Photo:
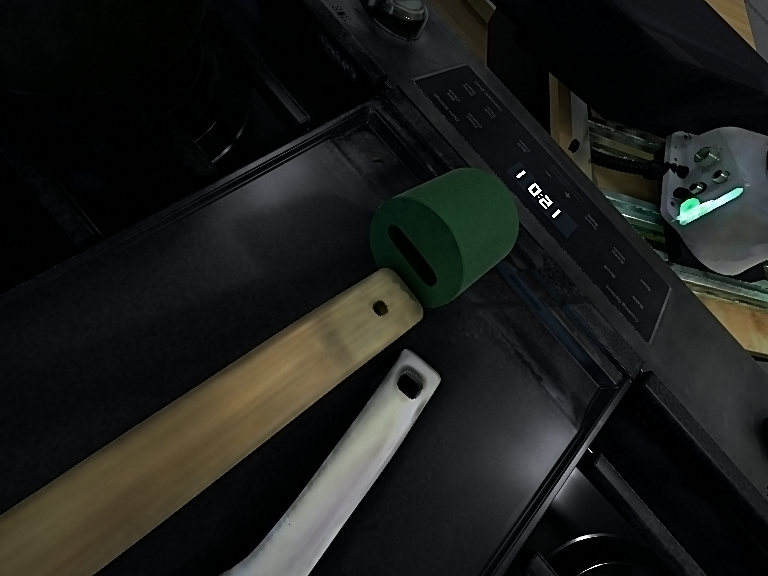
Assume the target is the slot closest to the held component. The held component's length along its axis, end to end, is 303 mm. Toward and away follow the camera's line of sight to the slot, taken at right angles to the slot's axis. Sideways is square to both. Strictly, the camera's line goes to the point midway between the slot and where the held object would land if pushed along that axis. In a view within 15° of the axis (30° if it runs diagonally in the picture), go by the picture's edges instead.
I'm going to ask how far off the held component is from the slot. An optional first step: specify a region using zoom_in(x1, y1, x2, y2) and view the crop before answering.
zoom_in(210, 170, 560, 520)
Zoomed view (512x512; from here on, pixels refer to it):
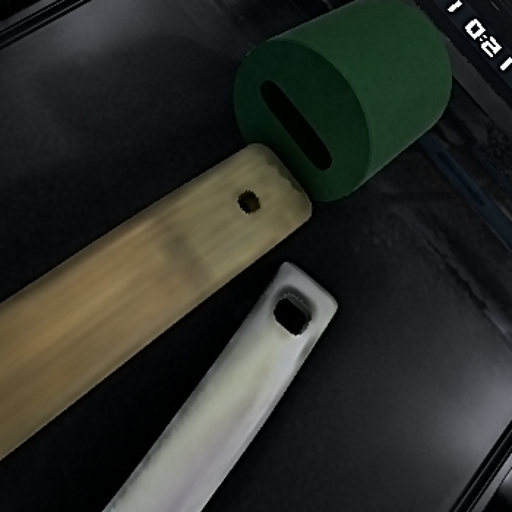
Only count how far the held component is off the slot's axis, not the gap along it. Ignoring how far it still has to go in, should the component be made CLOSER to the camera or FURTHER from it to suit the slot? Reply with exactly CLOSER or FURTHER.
CLOSER
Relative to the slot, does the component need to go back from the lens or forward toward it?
Forward toward the lens, 13 mm.
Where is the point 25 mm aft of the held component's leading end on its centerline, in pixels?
(225,220)
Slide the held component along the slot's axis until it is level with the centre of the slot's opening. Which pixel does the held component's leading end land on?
(289,174)
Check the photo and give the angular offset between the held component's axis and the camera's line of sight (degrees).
49
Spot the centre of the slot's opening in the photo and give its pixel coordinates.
(295,125)
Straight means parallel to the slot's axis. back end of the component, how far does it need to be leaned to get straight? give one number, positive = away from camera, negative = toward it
+2°
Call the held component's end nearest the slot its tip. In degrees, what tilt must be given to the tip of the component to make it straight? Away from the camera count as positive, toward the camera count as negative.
-2°
